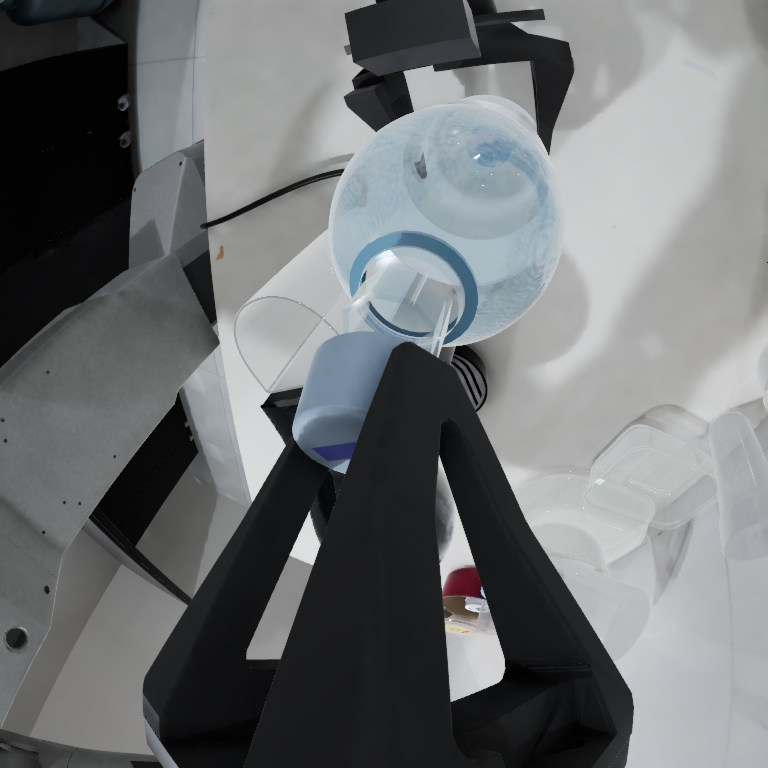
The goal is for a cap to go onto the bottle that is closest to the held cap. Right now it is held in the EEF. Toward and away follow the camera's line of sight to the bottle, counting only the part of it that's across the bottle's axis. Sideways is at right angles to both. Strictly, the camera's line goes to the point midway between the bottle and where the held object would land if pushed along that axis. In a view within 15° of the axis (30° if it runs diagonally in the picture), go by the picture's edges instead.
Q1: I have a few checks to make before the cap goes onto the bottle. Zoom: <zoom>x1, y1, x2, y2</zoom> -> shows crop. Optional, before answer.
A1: <zoom>240, 260, 490, 510</zoom>
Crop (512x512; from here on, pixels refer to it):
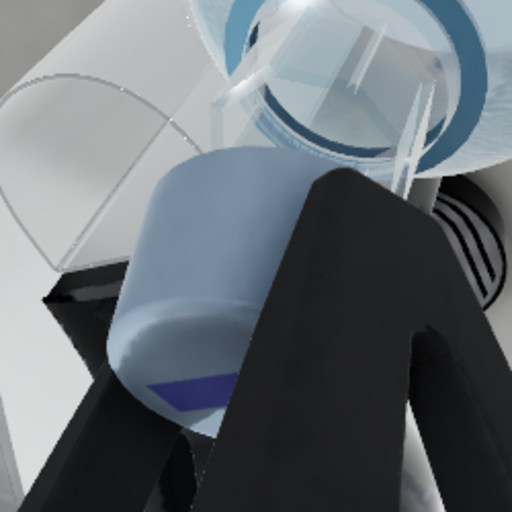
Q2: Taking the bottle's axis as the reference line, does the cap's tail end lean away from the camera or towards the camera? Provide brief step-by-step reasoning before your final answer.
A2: Leading end at x=279, y=243
10 mm back along its center line: x=262, y=324
If it were straight, that would be at x=245, y=311
The difference has a component of 6.3 px away from the camera
At about 6.46 px/mm, that's 6.3 / 6.46 = 1.0 mm
Its tail end leans asin(1.0 / 10) = 6° that way, so its leading end points towards the camera
So: Away
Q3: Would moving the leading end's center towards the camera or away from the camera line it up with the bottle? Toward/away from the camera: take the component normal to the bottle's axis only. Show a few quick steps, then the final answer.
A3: Leading end at x=279, y=243, bottle at x=305, y=160
Gap along the axis ≈ 5.7 mm
Pushed straight on, it lands at x=295, y=210
Its miss has a component of 49.0 px away from the camera
Scale that way ≈ 7.04 px/mm
Offset = 49.0 / 7.04 = 7.0 mm
So: Towards
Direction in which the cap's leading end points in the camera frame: [0.15, -0.79, 0.60]
